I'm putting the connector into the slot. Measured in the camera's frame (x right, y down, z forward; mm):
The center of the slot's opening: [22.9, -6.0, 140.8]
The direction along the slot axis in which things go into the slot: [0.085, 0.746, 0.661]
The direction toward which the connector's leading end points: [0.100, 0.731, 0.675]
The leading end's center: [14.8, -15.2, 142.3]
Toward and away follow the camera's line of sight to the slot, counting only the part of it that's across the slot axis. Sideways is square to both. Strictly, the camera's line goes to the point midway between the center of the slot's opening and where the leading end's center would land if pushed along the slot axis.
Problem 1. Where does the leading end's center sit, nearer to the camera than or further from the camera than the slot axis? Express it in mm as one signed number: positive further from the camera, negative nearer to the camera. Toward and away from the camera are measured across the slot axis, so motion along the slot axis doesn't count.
6.4
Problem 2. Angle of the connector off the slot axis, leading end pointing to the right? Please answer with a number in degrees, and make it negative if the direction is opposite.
1
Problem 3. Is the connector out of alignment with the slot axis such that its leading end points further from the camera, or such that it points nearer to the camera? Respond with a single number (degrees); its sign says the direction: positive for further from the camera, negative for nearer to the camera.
1
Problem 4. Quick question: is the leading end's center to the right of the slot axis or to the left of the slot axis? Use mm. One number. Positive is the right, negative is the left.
-8.3
